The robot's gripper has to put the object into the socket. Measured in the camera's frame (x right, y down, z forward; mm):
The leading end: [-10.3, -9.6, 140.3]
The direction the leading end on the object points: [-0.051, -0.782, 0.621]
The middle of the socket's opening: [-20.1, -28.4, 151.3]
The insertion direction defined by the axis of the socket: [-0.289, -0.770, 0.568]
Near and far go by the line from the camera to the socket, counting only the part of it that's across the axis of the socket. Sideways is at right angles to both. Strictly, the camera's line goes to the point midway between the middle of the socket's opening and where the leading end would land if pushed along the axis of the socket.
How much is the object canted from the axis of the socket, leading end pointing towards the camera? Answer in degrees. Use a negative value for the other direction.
-4

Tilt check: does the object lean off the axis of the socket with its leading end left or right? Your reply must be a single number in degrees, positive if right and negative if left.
13

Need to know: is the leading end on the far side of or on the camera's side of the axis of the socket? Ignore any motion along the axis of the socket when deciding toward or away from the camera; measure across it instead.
Far side

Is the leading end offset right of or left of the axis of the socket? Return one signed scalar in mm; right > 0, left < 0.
2.7
